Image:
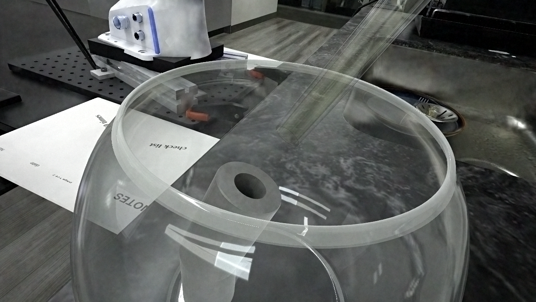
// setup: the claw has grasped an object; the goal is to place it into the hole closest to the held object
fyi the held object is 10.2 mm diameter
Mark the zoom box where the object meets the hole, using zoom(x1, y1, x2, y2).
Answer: zoom(160, 0, 410, 250)
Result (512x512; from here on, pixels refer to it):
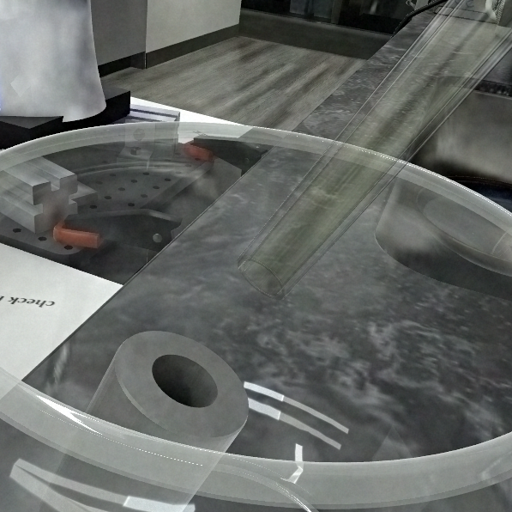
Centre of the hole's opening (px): (185, 380)
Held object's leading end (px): (261, 278)
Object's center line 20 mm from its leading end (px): (341, 185)
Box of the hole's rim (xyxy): [152, 354, 217, 407]
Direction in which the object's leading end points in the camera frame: [-0.56, 0.67, 0.49]
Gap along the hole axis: 19.0 mm
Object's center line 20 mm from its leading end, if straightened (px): (326, 174)
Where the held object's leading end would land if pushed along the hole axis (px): (210, 359)

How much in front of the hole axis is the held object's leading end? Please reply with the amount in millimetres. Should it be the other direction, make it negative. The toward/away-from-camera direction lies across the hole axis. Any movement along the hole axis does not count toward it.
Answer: -9.3

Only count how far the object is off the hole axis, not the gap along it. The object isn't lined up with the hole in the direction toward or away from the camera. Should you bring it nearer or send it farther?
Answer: Nearer

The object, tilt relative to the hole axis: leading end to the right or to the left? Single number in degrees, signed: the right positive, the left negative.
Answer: -8

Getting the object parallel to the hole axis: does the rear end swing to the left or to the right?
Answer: Left

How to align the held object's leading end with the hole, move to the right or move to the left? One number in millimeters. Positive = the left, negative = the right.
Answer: 1.8
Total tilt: 8 deg
